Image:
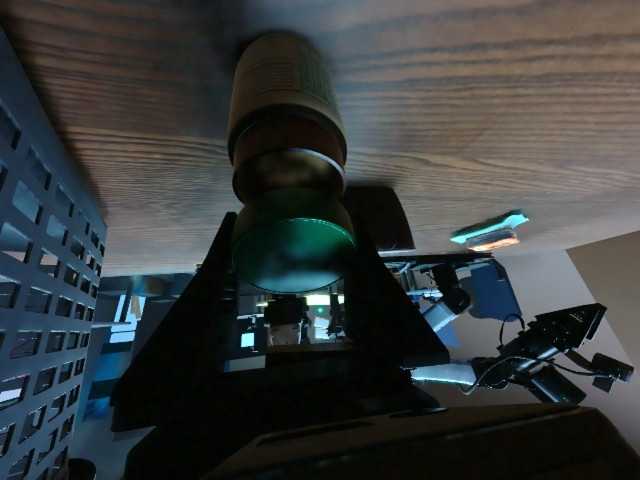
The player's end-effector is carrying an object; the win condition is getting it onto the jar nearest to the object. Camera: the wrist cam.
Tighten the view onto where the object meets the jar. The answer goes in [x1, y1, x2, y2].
[150, 80, 370, 300]
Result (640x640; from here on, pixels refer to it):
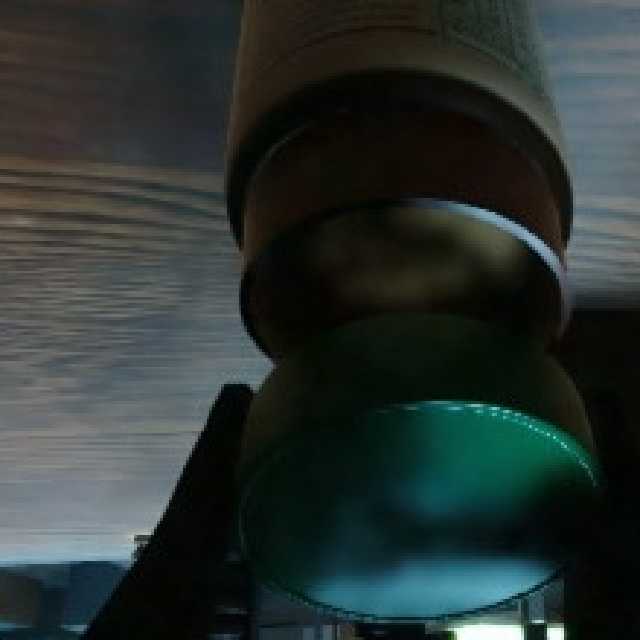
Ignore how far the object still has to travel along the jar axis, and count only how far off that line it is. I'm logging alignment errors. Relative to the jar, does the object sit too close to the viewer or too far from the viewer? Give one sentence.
It sits too far from the viewer.
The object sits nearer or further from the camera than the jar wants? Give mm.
Further, 18.6 mm.
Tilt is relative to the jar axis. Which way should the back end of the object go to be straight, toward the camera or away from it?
Away from the camera, by 20°.
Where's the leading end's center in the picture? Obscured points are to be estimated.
[423, 455]
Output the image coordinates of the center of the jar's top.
[413, 327]
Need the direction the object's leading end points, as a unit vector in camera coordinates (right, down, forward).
[-0.12, -0.74, 0.66]
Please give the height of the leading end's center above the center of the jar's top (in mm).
17.9
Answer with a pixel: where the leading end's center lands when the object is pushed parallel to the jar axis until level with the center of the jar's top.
[418, 379]
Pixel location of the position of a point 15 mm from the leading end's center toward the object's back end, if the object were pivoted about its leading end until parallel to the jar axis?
[427, 526]
